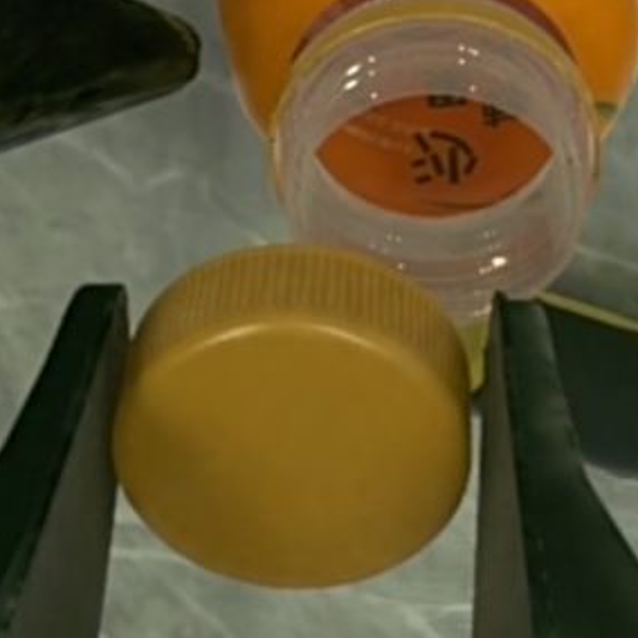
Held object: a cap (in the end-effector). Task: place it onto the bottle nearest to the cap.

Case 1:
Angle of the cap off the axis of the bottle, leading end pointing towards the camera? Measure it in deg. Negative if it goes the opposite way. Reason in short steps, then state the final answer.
If it were straight, the cap would be seen about 43° from end-on
It's seen about 42° from end-on
Its back end leans 43 - 42 = 1° towards the camera, so its leading end points away from the camera
=> -1
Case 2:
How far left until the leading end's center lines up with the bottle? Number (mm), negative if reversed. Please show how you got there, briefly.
Leading end at (298, 383), bottle at (434, 211)
Gap along the axis ≈ 6.2 mm
Pushed straight on, it lands at (302, 346)
Its miss has a component of 123.9 px left
Scale that way ≈ 8.47 px/mm
Offset = 123.9 / 8.47 = 14.6 mm
=> -14.6
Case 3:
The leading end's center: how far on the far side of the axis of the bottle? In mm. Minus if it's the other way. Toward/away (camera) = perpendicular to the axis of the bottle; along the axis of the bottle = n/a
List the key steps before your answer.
Leading end at (298, 383), bottle at (434, 211)
Gap along the axis ≈ 6.2 mm
Pushed straight on, it lands at (302, 346)
Its miss has a component of 142.5 px away from the camera
Scale that way ≈ 6.75 px/mm
Offset = 142.5 / 6.75 = 21.1 mm
=> 21.1
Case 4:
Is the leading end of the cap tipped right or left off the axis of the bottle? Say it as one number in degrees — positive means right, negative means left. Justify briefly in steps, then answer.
Leading end at (298, 383)
10 mm back along its center line: (292, 446)
If it were straight, that would be at (291, 447)
The difference has a component of 1.5 px right
At about 9.0 px/mm, that's 1.5 / 9.0 = 0.2 mm
Its back end leans asin(0.2 / 10) = 1° that way, so its leading end points left
=> -1
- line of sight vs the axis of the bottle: 37 degrees
